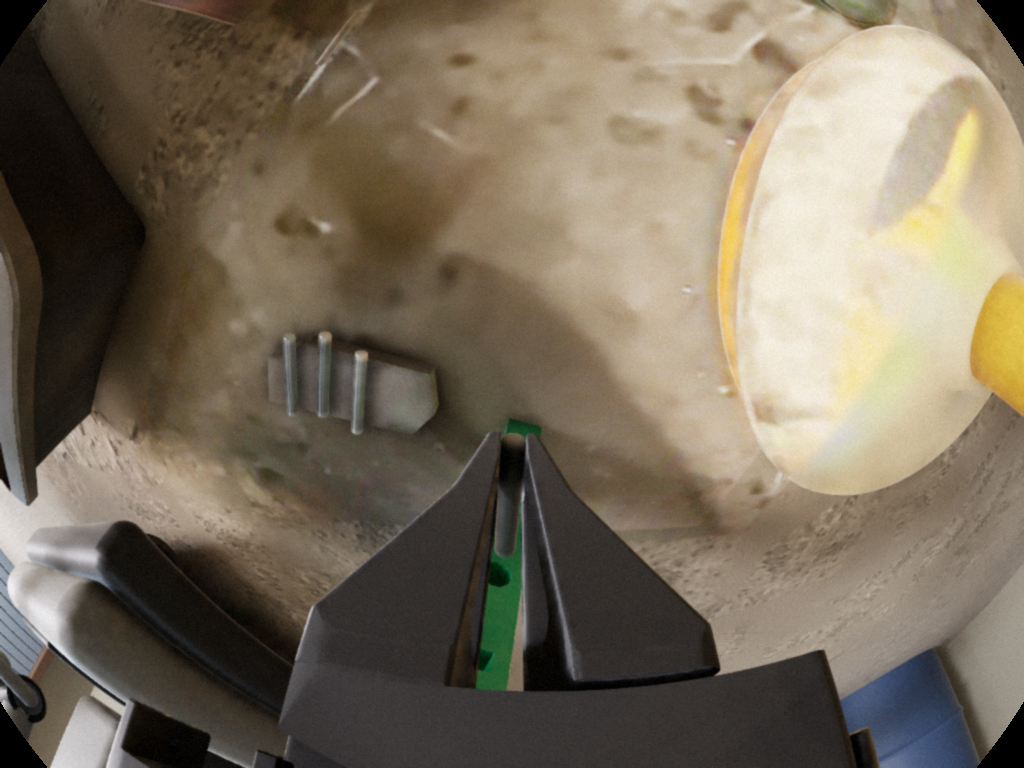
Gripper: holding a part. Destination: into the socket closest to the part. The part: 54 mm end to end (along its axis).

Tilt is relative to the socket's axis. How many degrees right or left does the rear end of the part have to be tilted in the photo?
9° right.
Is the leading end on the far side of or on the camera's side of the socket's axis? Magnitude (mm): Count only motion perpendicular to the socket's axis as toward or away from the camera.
0 mm
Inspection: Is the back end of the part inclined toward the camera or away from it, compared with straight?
The back end is inclined 6° toward the camera.
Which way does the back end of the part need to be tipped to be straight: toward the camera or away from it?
The back end needs to be tipped away from the camera.
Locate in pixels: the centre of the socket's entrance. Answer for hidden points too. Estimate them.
[497, 574]
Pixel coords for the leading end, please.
[504, 552]
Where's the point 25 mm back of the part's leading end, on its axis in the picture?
[508, 508]
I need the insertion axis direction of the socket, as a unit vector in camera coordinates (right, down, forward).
[-0.24, 0.84, 0.49]
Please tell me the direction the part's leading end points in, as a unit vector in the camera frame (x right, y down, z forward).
[-0.06, 0.84, 0.55]
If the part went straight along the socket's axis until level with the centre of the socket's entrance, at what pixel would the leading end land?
[495, 574]
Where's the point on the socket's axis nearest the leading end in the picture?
[506, 551]
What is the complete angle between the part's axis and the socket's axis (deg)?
11
